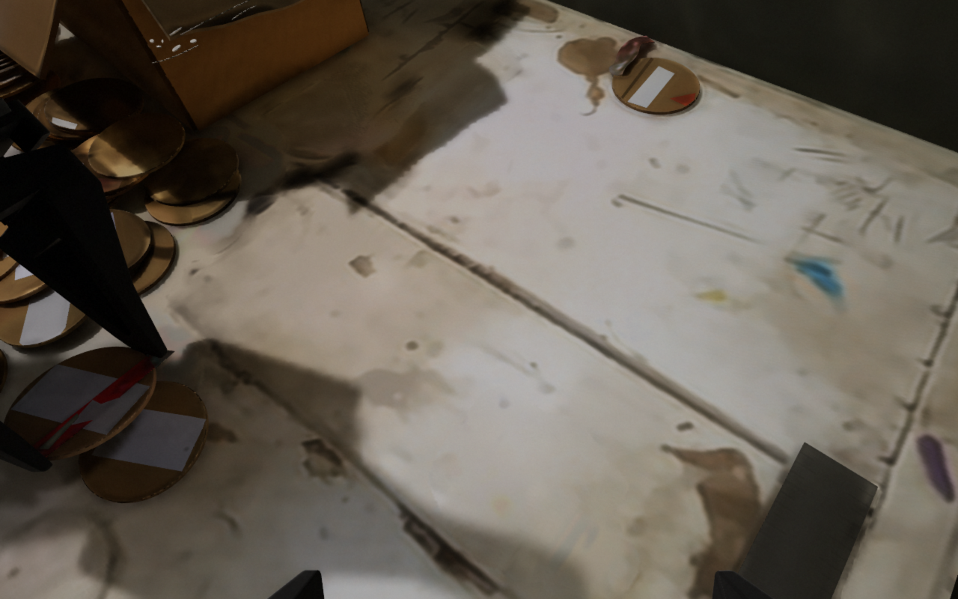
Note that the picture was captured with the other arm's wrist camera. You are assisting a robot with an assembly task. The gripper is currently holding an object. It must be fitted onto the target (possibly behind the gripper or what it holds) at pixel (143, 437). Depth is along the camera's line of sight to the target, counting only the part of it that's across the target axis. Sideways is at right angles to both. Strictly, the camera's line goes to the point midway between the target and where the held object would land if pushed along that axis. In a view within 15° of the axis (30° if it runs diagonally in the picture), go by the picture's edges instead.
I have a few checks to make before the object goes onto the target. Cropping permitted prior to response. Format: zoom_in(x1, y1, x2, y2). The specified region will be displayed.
zoom_in(0, 260, 280, 540)
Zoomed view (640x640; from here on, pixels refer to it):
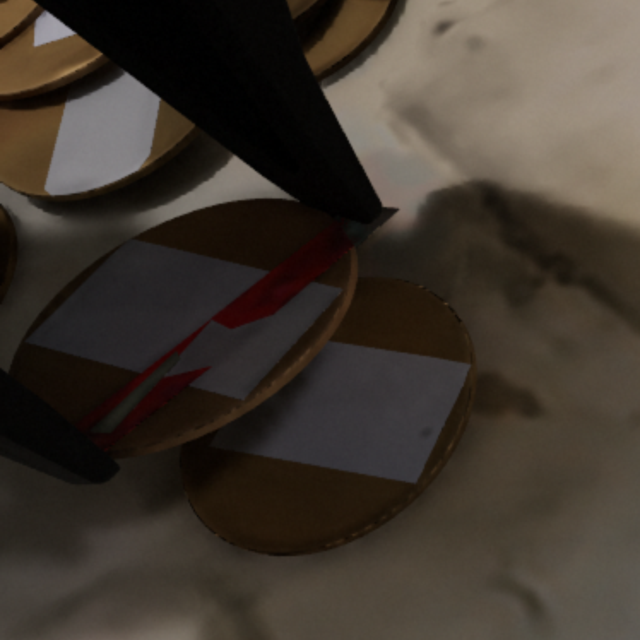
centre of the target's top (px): (327, 406)
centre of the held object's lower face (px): (191, 320)
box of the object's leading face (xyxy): [12, 204, 357, 459]
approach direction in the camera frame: [0.04, 0.54, 0.84]
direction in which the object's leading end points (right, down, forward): [0.06, 0.73, 0.68]
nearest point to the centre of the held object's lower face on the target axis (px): (230, 344)
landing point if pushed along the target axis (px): (292, 384)
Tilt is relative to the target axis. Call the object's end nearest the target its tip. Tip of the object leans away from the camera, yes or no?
No
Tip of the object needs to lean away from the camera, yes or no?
Yes
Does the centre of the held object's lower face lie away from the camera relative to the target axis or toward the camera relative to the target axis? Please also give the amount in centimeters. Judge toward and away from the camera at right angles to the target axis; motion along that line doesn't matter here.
away, 1.0 cm
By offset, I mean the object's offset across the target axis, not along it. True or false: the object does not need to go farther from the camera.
True
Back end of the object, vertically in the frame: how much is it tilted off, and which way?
12°, up
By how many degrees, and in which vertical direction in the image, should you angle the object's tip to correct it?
12° up
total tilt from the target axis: 15 degrees
